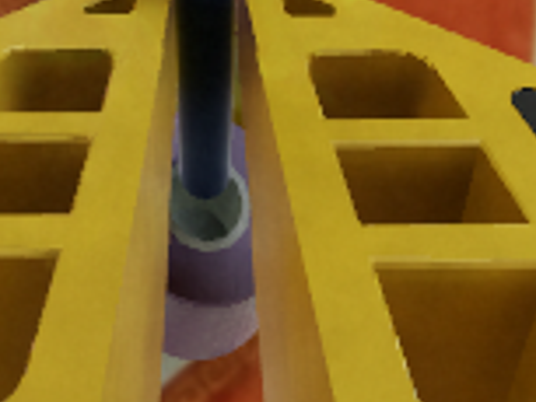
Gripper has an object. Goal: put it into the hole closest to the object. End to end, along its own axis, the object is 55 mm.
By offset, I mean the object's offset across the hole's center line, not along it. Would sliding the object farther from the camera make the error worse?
Yes
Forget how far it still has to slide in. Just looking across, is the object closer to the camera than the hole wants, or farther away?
farther away
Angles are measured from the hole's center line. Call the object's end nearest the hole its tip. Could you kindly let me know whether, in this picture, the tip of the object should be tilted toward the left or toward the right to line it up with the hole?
The tip should be tilted toward the left.
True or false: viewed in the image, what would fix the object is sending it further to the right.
True
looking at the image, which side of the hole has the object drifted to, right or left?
left
